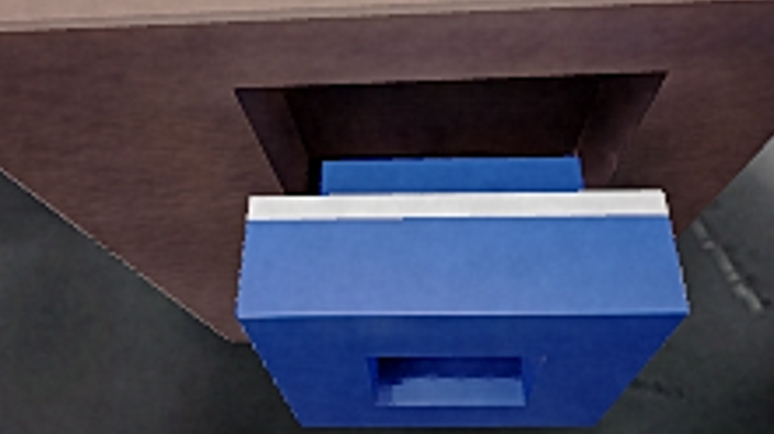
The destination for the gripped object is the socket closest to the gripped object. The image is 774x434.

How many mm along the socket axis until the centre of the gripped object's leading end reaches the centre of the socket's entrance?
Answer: 4.3 mm

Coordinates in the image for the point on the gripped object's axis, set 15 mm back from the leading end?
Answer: [450, 322]

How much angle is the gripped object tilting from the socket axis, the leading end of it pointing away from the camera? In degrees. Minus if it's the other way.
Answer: +8.8

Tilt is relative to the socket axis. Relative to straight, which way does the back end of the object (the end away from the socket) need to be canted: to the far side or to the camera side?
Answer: Far side

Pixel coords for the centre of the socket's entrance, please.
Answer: [445, 171]

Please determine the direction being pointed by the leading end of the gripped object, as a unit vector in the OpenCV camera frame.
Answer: [0.00, -0.86, 0.50]

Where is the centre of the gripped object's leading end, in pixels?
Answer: [446, 220]

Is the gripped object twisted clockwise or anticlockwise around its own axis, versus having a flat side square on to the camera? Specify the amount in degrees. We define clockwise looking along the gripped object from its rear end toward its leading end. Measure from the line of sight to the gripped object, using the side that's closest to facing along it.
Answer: 2.6° clockwise

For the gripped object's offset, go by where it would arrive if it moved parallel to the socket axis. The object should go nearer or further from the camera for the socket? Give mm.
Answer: Nearer, 7.2 mm.

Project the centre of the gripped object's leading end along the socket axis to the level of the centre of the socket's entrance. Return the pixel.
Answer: [445, 192]

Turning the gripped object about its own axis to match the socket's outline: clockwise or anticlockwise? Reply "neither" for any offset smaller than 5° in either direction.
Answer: neither

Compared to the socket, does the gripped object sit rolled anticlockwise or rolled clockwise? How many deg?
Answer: 1.1° clockwise
